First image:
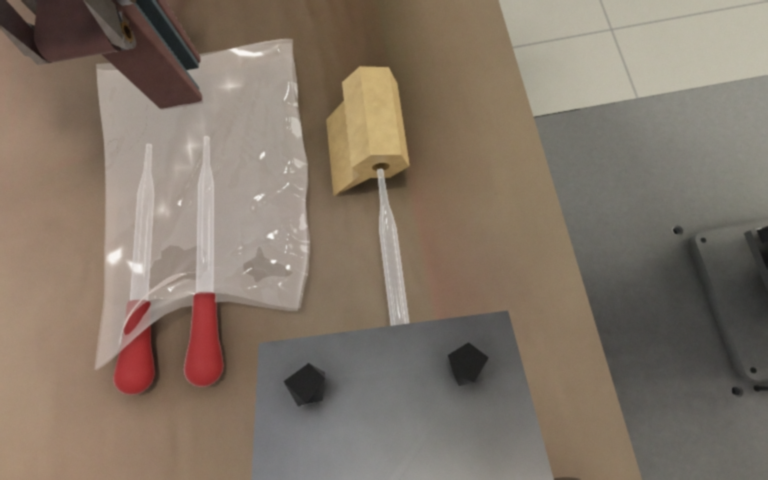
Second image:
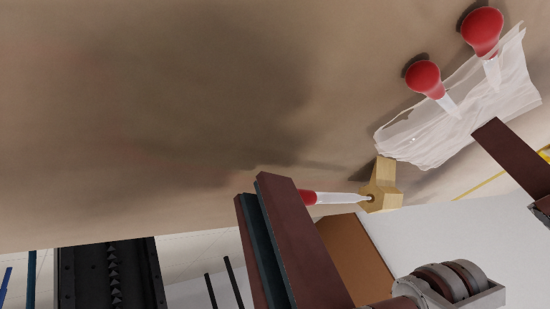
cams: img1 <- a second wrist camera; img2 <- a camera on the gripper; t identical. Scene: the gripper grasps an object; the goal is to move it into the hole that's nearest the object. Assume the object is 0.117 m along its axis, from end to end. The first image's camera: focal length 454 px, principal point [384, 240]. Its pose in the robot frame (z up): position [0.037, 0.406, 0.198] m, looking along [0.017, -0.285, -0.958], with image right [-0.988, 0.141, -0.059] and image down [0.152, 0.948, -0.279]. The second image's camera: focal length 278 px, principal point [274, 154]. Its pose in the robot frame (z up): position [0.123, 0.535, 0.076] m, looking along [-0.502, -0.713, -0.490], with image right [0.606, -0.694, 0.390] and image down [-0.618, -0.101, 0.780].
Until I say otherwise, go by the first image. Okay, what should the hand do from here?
It's lined up and straight, so guide it straight in.
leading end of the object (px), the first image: [380, 170]
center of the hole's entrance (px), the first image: [380, 167]
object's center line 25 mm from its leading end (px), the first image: [387, 226]
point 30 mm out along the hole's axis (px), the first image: [389, 235]
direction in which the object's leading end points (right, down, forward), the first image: [-0.12, -0.95, 0.28]
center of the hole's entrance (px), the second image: [370, 198]
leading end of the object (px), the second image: [369, 198]
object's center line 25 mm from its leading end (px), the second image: [354, 198]
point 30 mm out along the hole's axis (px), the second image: [351, 198]
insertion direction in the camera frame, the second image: [0.68, 0.11, 0.72]
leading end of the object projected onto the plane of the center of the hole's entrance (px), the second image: [370, 198]
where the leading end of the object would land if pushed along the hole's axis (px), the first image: [379, 167]
